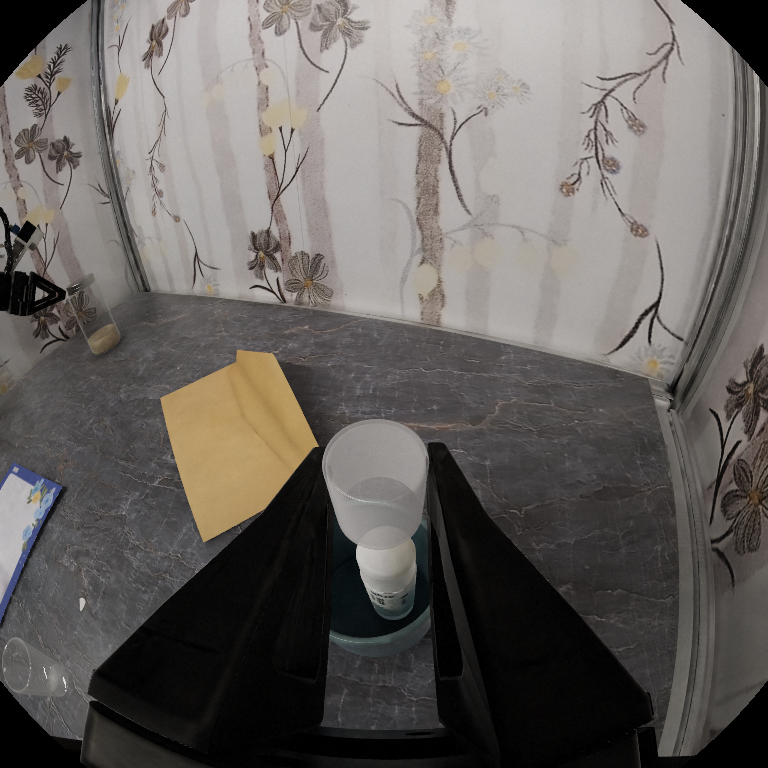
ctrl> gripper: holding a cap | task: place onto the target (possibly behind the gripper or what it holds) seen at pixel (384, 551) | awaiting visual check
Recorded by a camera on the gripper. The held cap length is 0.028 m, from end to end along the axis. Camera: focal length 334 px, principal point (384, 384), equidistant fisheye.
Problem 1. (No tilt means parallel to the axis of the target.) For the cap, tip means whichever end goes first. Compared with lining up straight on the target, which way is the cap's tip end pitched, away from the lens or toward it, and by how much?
Away from the lens, 3°
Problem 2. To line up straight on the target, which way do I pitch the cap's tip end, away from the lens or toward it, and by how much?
Toward the lens, 3°
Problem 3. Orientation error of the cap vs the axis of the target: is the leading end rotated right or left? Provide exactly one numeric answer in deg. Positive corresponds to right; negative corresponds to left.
-1
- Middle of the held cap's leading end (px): (379, 510)
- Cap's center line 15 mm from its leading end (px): (377, 485)
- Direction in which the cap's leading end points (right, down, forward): [0.03, 0.75, 0.66]
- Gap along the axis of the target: 31.9 mm
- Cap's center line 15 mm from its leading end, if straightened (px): (375, 483)
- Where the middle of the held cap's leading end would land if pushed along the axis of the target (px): (385, 550)
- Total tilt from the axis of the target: 3 degrees
